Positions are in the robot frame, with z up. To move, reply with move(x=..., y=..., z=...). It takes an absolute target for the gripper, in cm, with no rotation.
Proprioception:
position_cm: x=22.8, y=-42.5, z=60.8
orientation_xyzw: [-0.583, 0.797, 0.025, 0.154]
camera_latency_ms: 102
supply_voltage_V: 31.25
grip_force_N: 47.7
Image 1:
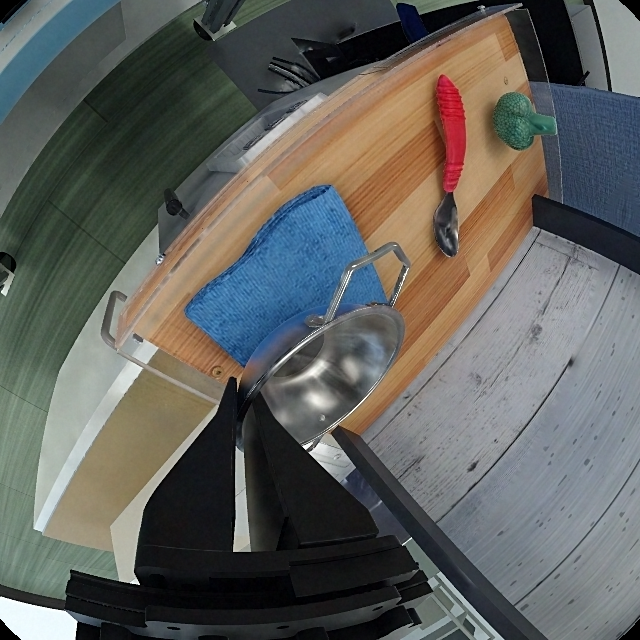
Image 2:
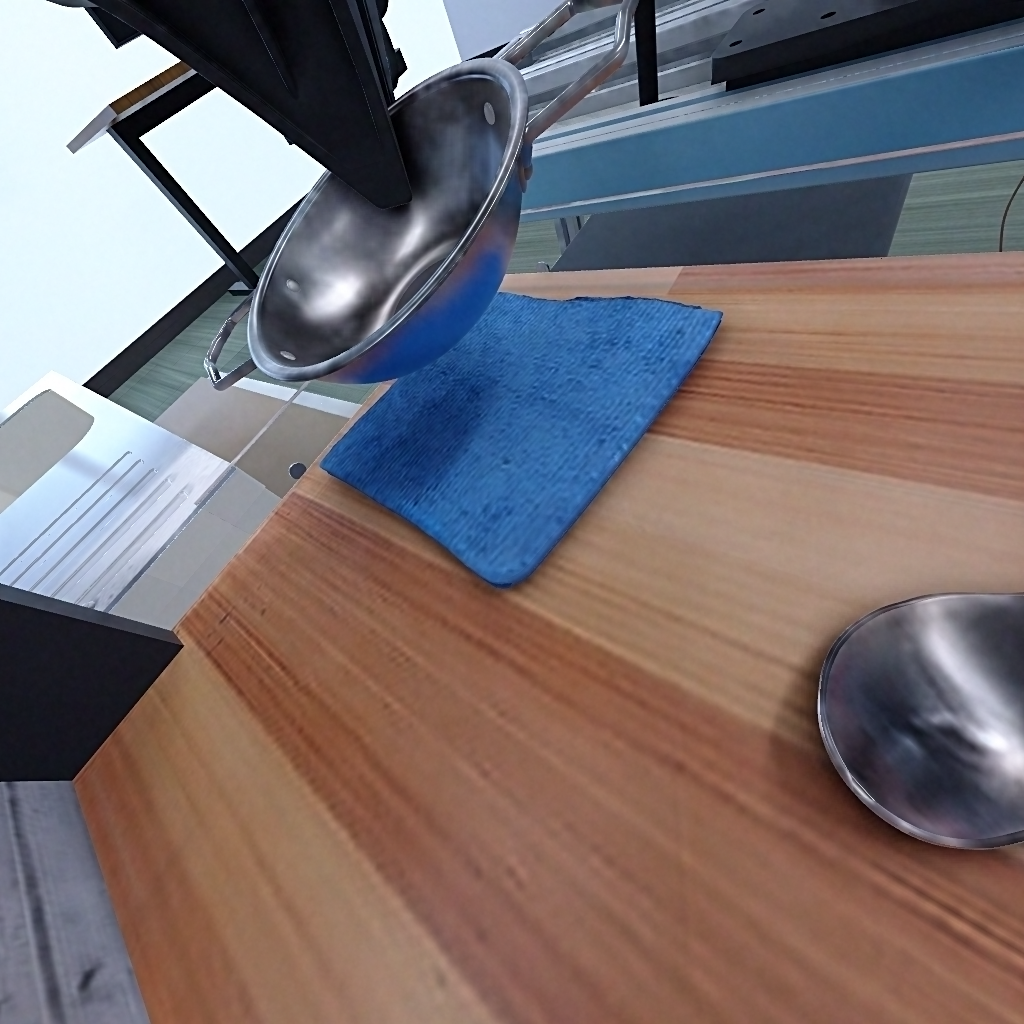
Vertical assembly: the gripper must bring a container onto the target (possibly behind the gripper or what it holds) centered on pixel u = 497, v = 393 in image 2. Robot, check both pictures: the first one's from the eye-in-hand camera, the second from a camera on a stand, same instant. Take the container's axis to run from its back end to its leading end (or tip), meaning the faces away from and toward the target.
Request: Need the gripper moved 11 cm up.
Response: move(x=22.8, y=-42.5, z=71.8)
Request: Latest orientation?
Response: [-0.583, 0.797, 0.025, 0.154]
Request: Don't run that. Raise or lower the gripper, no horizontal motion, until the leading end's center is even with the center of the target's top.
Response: move(x=22.8, y=-42.5, z=58.1)
